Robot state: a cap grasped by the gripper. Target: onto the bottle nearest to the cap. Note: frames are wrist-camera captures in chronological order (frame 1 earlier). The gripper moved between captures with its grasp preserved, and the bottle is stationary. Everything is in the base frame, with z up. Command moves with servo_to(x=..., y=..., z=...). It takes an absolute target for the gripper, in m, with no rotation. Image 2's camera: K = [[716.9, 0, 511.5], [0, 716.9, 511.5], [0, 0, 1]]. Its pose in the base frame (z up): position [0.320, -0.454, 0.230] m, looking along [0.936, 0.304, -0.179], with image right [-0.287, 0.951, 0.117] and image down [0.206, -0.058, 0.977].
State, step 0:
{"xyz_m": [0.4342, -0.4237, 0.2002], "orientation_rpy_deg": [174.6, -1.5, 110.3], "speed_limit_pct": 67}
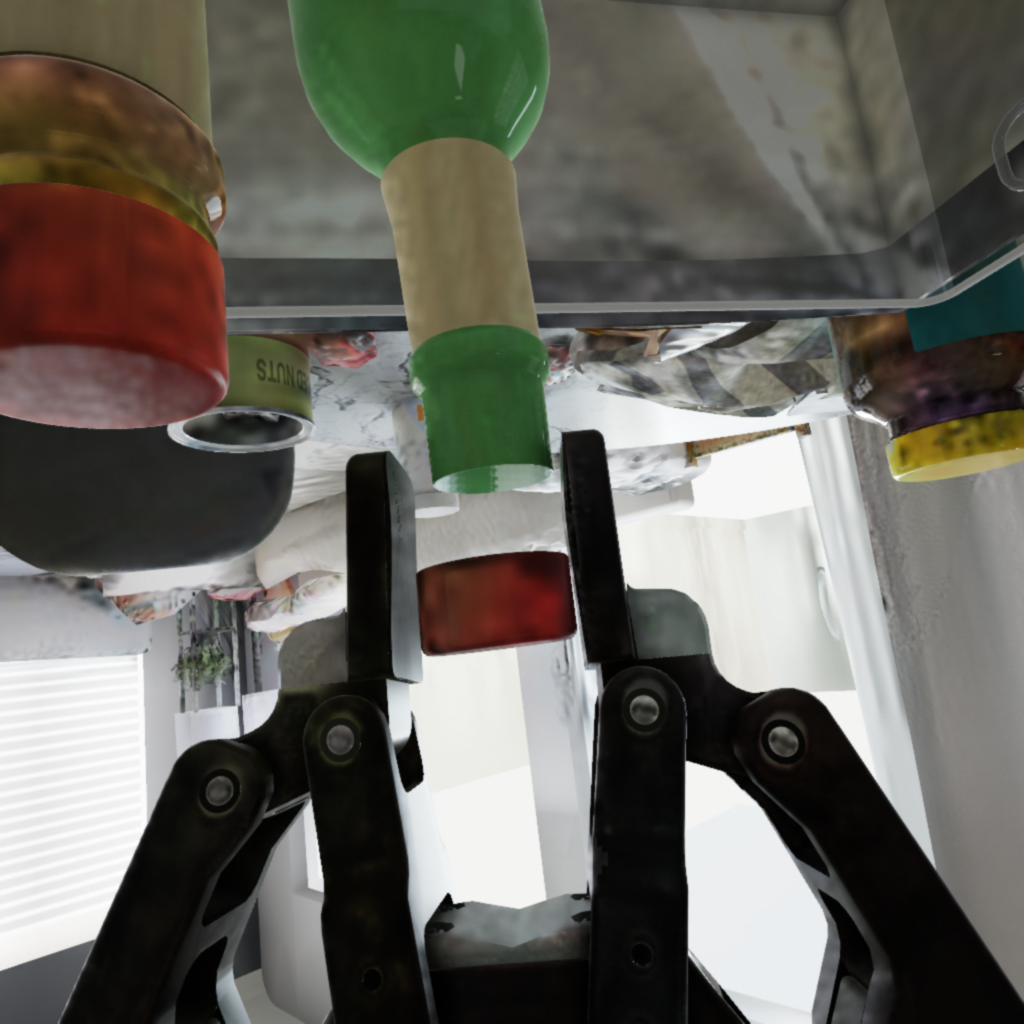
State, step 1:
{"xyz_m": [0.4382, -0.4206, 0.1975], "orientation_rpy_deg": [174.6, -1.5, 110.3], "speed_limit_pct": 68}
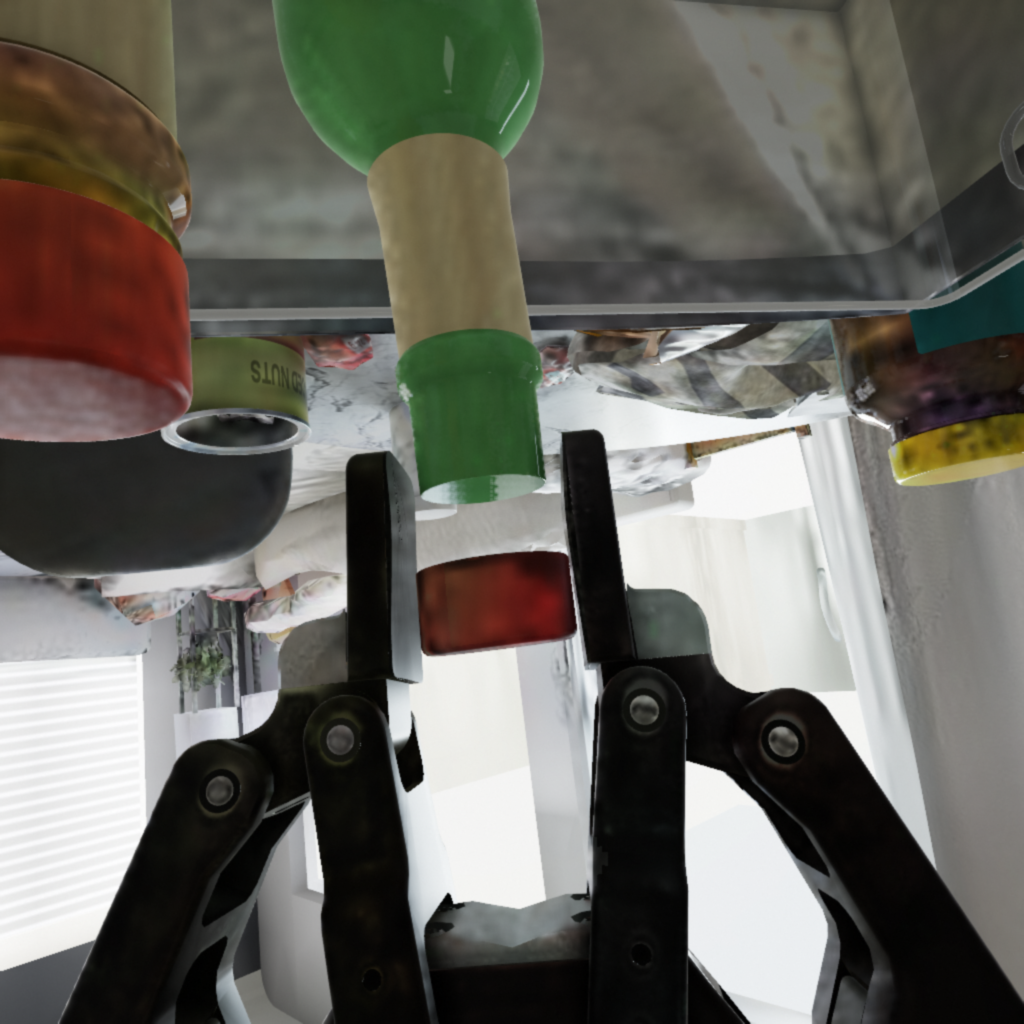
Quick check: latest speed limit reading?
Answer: 68%
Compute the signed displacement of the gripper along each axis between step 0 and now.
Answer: [0.0040, 0.0031, -0.0027]
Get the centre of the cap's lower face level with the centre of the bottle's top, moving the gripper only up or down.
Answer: servo_to(x=0.4382, y=-0.4206, z=0.1843)
